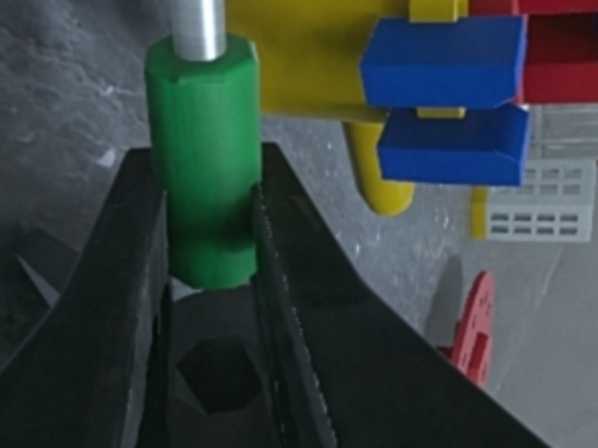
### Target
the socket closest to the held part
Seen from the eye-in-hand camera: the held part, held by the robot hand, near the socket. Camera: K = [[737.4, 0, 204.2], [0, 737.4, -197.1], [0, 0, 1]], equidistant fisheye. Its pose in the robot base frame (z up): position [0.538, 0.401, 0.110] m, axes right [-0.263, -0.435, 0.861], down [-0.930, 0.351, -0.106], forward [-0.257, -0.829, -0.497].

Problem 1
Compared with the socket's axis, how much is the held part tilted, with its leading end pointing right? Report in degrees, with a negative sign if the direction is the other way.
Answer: -14
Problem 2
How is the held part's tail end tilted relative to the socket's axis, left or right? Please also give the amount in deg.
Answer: 14 deg right
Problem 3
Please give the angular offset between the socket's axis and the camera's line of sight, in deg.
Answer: 33
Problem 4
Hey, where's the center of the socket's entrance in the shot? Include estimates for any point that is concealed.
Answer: (221, 373)
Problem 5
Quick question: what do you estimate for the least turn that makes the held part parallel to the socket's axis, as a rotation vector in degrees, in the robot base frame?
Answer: [0, 7, 13]
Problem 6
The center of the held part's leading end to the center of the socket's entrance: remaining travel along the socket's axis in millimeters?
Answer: 27.8 mm
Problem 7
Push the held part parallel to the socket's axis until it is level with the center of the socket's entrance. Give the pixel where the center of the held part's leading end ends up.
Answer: (257, 358)
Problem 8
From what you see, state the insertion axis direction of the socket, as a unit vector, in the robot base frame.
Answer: [-1.00, 0.00, 0.00]
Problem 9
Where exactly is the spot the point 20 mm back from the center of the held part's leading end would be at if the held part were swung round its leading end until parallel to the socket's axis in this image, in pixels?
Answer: (170, 164)
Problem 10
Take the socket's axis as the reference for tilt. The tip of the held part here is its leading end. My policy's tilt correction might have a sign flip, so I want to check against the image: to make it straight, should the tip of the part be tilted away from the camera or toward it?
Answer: The tip should be tilted away from the camera.
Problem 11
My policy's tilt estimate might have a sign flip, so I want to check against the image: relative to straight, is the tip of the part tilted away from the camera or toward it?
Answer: The tip is tilted toward the camera.
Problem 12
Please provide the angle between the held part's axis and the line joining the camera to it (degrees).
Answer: 47
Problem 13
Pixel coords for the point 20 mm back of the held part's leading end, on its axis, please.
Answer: (205, 146)
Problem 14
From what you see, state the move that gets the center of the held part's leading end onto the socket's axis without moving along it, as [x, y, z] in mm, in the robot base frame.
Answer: [0.0, 4.4, -4.5]
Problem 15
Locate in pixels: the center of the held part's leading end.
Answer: (212, 261)
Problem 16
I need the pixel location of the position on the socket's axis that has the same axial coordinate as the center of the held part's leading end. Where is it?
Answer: (169, 279)
